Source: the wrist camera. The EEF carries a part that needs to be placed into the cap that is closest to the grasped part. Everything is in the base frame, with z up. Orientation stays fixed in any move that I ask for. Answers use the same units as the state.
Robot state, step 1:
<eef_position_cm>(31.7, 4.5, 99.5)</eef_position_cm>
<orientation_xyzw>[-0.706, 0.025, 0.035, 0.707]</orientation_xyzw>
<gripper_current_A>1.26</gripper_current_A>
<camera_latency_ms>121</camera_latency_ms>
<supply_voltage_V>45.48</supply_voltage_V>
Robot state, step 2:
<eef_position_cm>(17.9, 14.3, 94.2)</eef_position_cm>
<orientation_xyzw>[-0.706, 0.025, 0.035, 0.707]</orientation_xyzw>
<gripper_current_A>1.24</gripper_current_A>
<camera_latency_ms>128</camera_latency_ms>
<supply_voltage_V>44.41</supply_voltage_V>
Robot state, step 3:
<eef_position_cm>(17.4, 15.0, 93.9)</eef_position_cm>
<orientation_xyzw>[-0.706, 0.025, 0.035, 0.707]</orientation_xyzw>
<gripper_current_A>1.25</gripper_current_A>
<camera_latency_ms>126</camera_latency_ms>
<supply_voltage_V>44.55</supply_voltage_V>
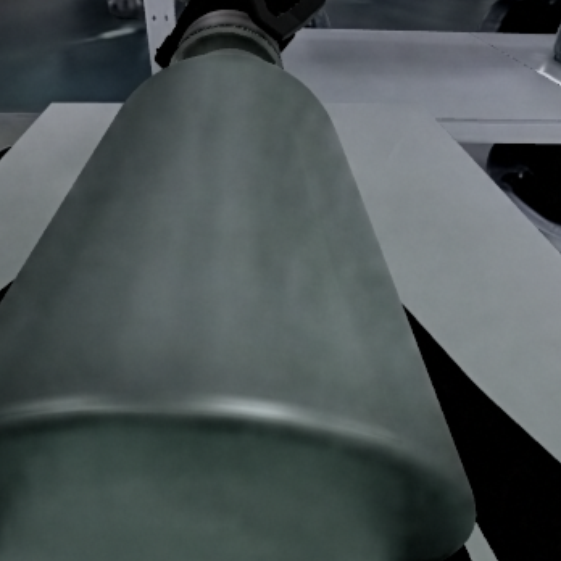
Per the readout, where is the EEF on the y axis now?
15.0 cm
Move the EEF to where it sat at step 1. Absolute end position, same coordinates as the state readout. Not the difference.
(31.7, 4.5, 99.5)
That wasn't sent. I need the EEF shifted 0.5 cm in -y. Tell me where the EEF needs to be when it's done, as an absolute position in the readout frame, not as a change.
(17.4, 14.5, 93.9)
